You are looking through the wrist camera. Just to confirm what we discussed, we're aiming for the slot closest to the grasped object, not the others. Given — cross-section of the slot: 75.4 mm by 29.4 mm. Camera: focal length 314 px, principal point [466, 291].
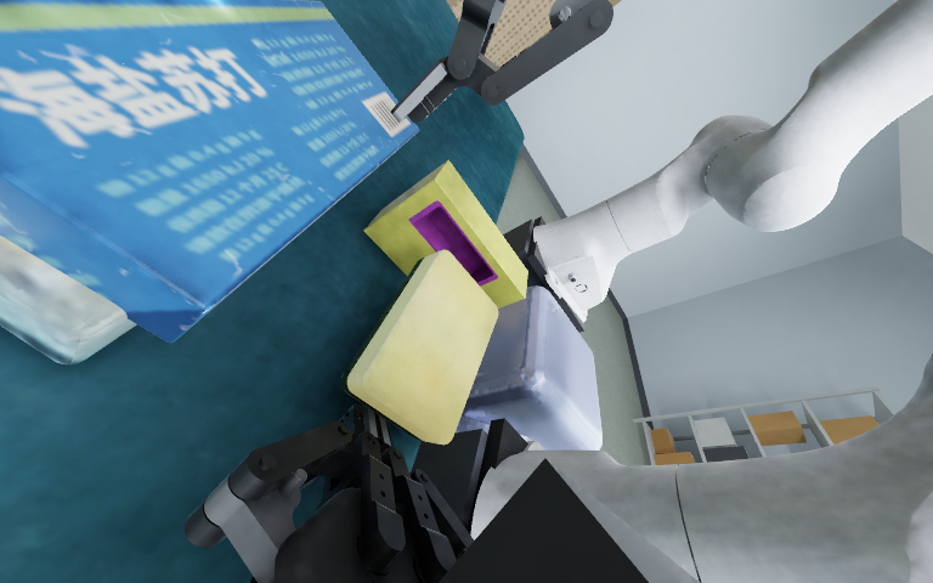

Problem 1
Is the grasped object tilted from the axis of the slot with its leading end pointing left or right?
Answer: right
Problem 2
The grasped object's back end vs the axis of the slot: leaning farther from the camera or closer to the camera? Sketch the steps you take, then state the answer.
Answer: If it were straight, the grasped object would be seen about 42° from end-on
It's seen about 52° from end-on
Its back end leans 52 - 42 = 10° farther from the camera, so its leading end points closer to the camera
=> farther
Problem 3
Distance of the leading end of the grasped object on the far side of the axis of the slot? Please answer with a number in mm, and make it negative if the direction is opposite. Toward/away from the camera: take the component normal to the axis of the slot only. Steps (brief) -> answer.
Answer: Leading end at [462, 283], slot at [455, 249]
Gap along the axis ≈ 29.4 mm
Pushed straight in, it lands at [470, 261]
Its miss has a component of 5.7 px farther from the camera
Scale that way ≈ 0.95 px/mm
Offset = 5.7 / 0.95 = 6.0 mm
=> 6.0
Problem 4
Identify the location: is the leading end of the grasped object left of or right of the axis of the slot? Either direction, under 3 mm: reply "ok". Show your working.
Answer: Leading end at [462, 283], slot at [455, 249]
Gap along the axis ≈ 29.4 mm
Pushed straight in, it lands at [470, 261]
Its miss has a component of 17.8 px right
Scale that way ≈ 1.18 px/mm
Offset = 17.8 / 1.18 = 15.1 mm
=> right
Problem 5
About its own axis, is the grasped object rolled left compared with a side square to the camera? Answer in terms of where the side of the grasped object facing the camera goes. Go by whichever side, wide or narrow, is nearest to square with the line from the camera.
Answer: no
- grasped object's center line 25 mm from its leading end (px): [450, 307]
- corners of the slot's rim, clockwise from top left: [413, 223], [440, 205], [494, 274], [468, 286]
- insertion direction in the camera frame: [0.20, -0.65, 0.73]
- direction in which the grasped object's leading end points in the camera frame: [0.35, -0.73, 0.59]
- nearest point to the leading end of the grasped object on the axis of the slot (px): [446, 270]
